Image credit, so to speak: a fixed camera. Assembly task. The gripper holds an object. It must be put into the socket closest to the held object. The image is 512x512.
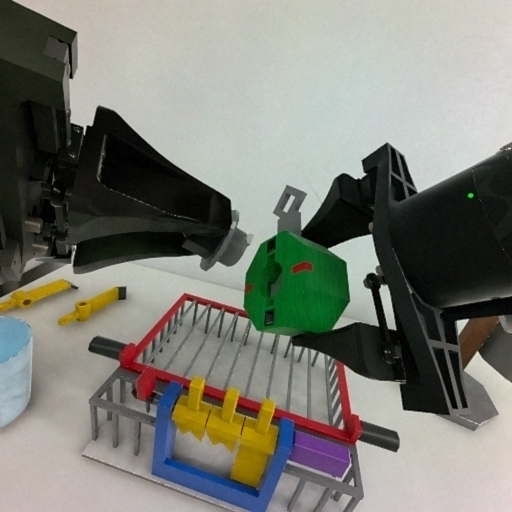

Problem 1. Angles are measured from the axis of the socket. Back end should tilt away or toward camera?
toward
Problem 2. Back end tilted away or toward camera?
away
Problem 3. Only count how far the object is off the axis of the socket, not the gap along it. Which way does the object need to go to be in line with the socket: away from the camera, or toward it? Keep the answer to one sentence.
It needs to go away from the camera.
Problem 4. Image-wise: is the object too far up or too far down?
Too far up
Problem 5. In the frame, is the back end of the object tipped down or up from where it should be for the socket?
up
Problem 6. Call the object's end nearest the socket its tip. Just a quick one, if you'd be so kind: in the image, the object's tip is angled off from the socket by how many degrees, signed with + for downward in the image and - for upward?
+11.4°
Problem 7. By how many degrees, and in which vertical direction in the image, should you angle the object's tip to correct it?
11.4° up
